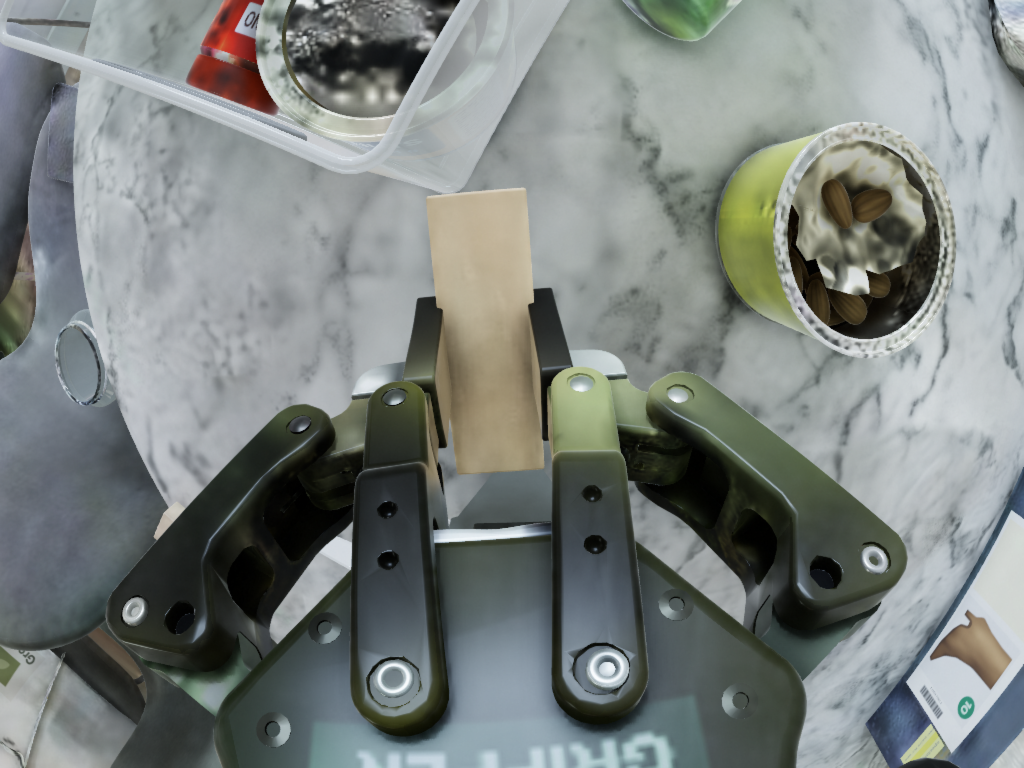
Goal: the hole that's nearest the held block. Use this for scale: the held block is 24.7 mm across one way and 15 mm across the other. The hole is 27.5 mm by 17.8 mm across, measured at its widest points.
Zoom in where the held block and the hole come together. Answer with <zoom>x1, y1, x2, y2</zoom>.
<zoom>170, 40, 760, 630</zoom>
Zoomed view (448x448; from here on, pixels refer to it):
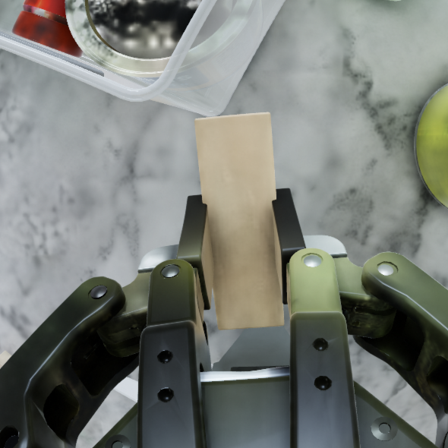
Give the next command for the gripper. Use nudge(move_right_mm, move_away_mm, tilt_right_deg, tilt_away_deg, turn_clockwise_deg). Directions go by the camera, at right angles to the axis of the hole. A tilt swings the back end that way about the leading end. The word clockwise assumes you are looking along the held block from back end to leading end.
nudge(2.7, 0.4, 1, 3, 3)
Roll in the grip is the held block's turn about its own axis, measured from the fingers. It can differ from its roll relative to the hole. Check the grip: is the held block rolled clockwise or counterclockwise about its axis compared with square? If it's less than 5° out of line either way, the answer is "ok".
ok
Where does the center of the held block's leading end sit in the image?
[251, 319]
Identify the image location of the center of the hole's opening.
[261, 377]
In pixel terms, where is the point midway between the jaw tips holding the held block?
[241, 215]
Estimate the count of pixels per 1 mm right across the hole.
2.4
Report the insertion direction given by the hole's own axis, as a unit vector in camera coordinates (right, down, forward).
[0.05, 0.96, 0.28]
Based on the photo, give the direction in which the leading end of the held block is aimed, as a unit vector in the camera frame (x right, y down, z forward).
[0.07, 0.94, 0.33]
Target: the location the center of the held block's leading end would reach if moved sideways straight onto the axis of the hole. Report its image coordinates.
[258, 318]
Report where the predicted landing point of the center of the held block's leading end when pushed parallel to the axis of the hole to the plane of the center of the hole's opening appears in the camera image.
[255, 378]
